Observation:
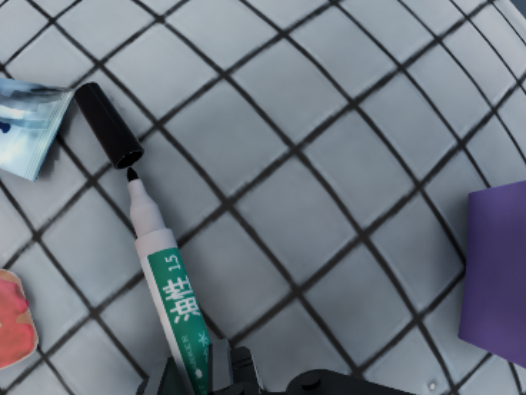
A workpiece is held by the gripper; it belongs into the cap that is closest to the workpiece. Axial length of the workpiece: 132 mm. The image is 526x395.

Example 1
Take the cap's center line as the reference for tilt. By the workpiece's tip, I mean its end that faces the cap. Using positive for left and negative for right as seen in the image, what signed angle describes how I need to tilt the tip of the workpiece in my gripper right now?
11.3°
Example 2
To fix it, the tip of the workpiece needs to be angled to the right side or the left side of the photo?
It needs to be angled to the left side.
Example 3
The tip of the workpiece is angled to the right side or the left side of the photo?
It is angled to the right side.
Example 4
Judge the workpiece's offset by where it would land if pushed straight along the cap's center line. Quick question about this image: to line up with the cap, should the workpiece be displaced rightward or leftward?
It should be displaced rightward.
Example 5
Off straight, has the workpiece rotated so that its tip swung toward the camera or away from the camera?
Away from the camera
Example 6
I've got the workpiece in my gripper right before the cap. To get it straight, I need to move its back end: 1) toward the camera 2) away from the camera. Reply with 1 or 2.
2
